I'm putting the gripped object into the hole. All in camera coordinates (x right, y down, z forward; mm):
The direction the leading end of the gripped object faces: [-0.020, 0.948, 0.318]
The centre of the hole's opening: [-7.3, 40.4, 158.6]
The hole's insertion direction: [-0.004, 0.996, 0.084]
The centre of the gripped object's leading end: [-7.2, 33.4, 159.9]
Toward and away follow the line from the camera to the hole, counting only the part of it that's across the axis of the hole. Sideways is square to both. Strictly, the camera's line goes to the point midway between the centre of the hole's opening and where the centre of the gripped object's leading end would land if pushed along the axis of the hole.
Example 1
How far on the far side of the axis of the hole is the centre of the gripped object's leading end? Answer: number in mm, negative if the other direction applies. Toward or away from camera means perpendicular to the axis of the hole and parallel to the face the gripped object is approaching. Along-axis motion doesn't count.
1.9
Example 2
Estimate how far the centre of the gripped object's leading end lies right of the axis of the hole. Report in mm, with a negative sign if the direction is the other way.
0.2
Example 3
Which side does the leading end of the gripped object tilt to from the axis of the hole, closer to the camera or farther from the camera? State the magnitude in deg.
14° farther
